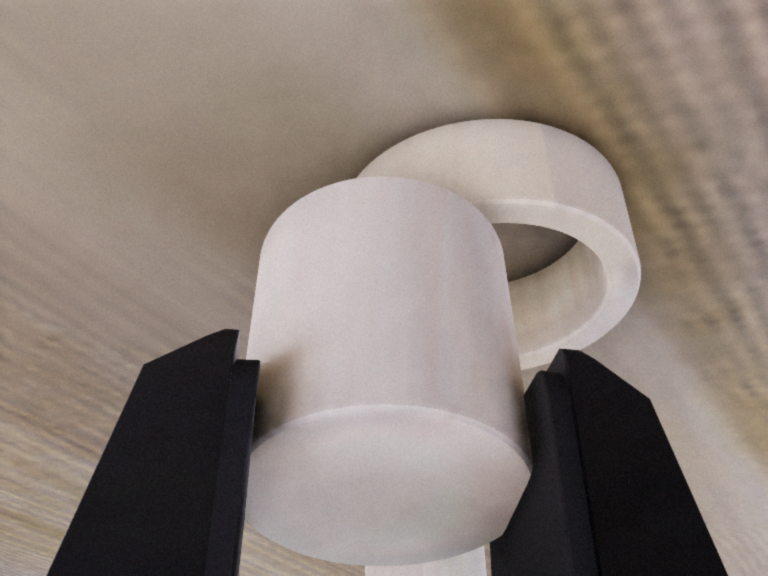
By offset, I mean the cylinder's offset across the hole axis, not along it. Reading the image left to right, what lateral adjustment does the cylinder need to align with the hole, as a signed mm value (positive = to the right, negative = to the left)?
+13.5 mm
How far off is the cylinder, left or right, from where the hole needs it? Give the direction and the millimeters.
13.5 mm left
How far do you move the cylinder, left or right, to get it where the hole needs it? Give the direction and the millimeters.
13.5 mm right
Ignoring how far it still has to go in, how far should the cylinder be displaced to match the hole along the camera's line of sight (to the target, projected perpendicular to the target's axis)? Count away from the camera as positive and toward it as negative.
+16.7 mm
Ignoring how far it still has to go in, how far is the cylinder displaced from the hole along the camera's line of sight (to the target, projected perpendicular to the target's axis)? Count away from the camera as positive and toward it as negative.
-16.7 mm
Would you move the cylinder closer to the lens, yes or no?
No
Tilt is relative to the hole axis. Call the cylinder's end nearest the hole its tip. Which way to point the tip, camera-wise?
Toward the camera.
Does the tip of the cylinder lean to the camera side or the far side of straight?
It leans to the far side, by 8°.
